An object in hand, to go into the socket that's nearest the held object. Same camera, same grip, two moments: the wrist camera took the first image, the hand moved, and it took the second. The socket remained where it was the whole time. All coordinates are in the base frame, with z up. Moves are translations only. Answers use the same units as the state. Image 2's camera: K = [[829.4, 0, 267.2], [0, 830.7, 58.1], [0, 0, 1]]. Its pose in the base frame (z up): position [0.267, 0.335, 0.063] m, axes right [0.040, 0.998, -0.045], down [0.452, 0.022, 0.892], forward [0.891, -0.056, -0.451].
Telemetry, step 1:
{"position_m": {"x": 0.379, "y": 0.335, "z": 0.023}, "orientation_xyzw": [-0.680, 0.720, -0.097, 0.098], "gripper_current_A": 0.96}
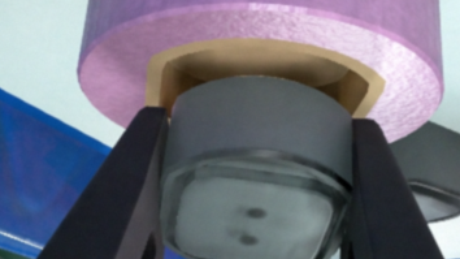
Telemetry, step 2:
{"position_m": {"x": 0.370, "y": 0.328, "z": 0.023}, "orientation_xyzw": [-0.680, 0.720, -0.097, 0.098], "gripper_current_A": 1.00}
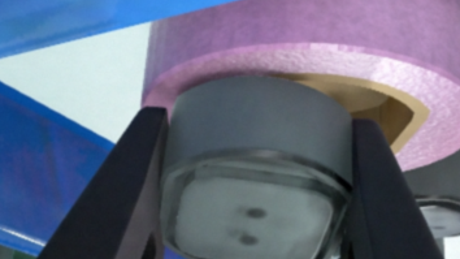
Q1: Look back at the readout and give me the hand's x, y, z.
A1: {"x": 0.370, "y": 0.328, "z": 0.023}
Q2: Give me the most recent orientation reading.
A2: [-0.680, 0.720, -0.097, 0.098]
